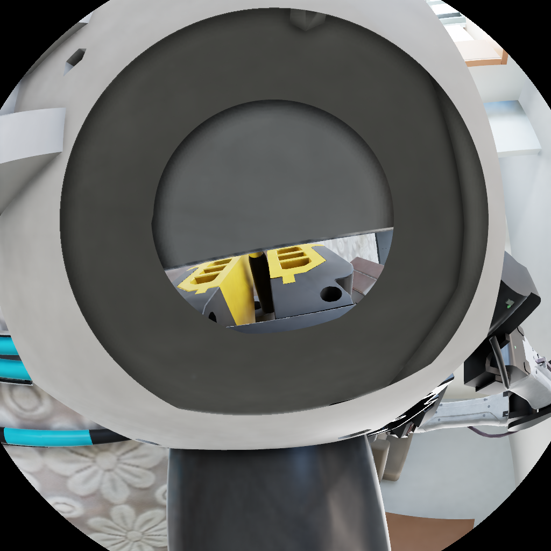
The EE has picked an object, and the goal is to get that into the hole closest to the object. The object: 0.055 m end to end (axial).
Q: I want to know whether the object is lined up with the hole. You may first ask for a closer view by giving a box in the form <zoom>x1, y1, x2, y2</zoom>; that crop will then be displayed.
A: <zoom>220, 240, 320, 340</zoom>
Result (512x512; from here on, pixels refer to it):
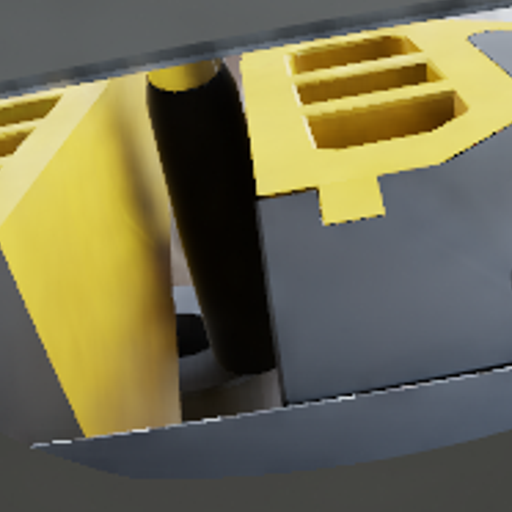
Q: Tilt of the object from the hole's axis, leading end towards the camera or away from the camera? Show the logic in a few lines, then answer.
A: If it were straight, the object would be seen about 61° from end-on
It's seen about 44° from end-on
Its back end leans 61 - 44 = 17° towards the camera, so its leading end points away from the camera
So: Away
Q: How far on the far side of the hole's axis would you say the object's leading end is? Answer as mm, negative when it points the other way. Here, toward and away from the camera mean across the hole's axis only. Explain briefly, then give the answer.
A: Leading end at (253, 342), hole at (175, 335)
Gap along the axis ≈ 2.2 mm
Pushed straight in, it lands at (254, 357)
Its miss has a component of 30.5 px towards the camera
Scale that way ≈ 3.98 px/mm
Offset = 30.5 / 3.98 = 7.7 mm
So: -7.7
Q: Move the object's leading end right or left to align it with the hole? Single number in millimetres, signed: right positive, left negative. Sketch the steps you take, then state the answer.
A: Leading end at (253, 342), hole at (175, 335)
Gap along the axis ≈ 2.2 mm
Pushed straight in, it lands at (254, 357)
Its miss has a component of 76.6 px right
Scale that way ≈ 8.1 px/mm
Offset = 76.6 / 8.1 = 9.5 mm
So: -9.5
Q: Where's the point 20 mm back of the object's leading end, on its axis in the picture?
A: (221, 218)
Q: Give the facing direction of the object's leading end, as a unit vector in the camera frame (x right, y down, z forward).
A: [0.15, 0.76, 0.63]
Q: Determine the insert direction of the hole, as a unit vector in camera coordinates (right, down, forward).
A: [0.06, 0.93, 0.37]
